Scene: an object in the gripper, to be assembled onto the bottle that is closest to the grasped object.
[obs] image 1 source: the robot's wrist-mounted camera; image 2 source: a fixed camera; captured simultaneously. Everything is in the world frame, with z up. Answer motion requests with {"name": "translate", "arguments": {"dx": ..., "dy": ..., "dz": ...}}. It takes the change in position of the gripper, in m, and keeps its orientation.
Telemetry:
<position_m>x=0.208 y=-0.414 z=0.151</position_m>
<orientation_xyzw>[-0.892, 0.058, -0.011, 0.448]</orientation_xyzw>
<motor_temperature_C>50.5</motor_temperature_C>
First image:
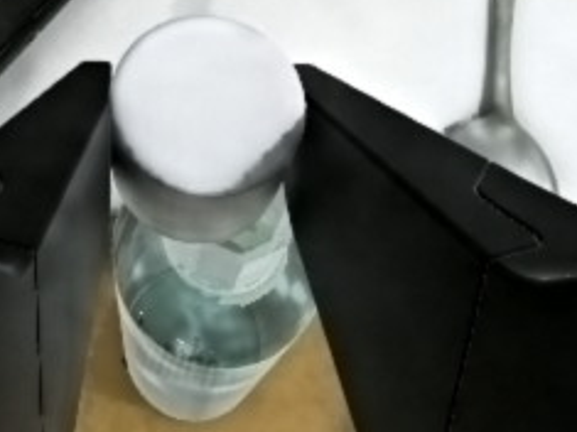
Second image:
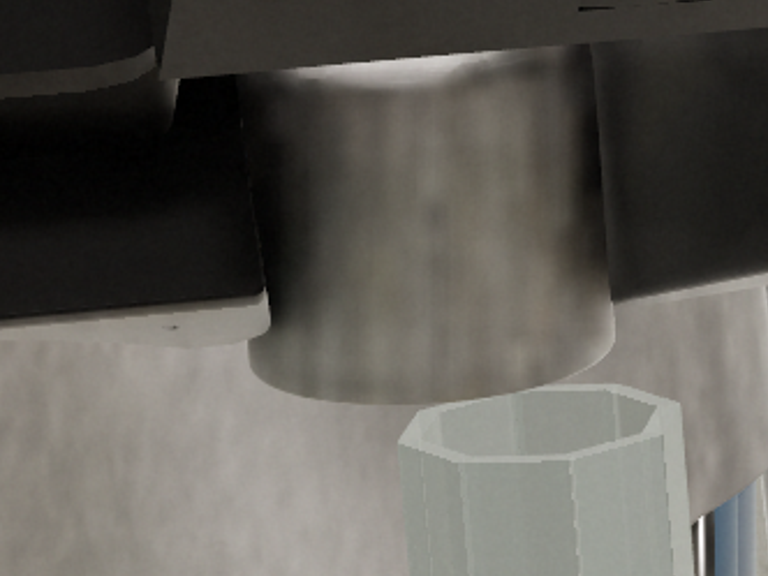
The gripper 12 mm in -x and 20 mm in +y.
{"name": "translate", "arguments": {"dx": -0.012, "dy": 0.020, "dz": 0.000}}
